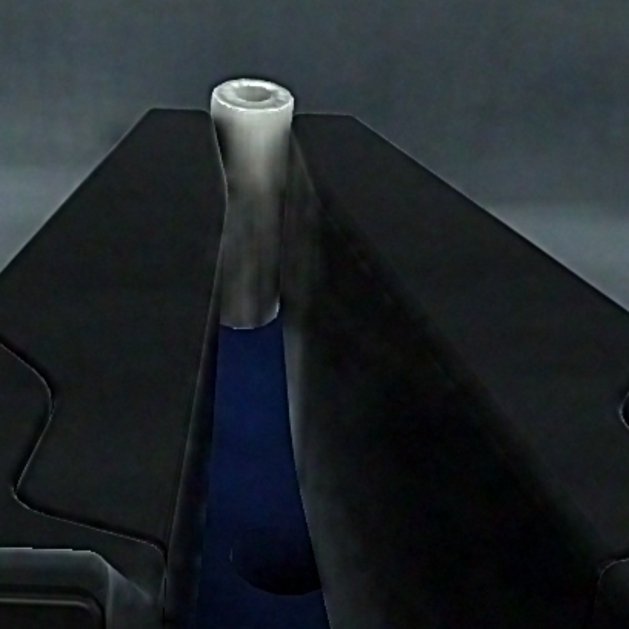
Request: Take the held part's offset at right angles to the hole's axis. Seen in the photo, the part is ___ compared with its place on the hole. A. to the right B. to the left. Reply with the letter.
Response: B
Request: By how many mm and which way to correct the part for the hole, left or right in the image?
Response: 3.8 mm right
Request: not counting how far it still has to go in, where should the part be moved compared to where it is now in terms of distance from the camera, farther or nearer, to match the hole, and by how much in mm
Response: nearer, 2.4 mm
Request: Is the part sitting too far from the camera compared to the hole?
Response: Yes
